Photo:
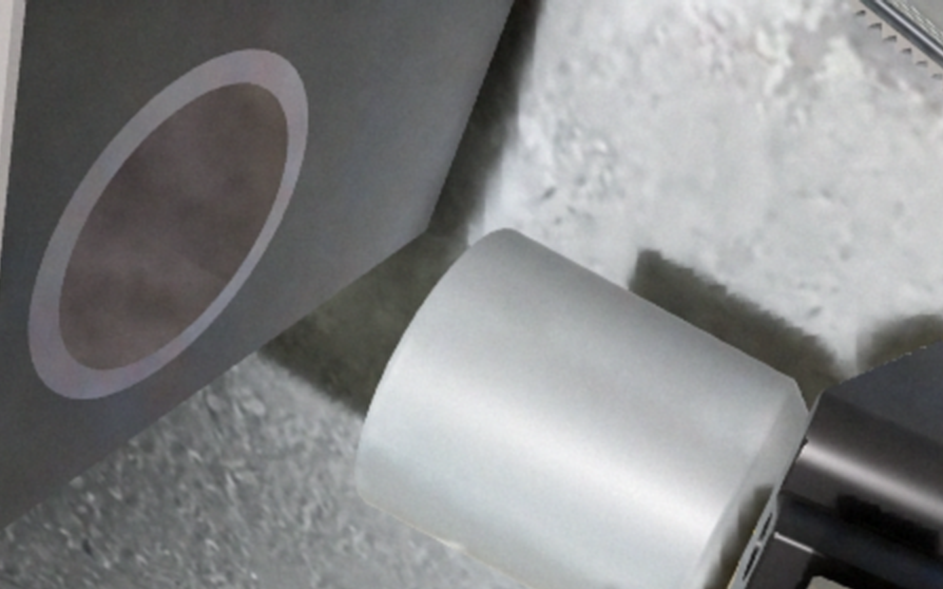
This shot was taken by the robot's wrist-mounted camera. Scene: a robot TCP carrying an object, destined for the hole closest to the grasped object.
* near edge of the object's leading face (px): (398, 338)
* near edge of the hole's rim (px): (106, 185)
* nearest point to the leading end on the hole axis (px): (429, 382)
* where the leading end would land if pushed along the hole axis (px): (202, 216)
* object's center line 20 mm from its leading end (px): (576, 437)
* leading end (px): (443, 366)
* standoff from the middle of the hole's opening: 36 mm
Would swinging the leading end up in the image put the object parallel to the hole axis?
yes
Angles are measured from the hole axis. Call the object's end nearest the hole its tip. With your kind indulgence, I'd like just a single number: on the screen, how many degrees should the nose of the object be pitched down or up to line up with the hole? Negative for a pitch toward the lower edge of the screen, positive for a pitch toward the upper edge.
+4°
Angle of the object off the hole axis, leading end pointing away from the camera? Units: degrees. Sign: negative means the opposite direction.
5
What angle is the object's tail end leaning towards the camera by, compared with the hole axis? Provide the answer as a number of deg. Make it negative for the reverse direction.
5
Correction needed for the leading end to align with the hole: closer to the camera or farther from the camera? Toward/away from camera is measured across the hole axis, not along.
closer
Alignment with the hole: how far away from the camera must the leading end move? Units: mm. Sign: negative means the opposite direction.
-2
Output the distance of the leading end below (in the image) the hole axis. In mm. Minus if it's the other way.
-3
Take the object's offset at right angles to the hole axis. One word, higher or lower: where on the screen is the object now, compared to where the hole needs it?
higher
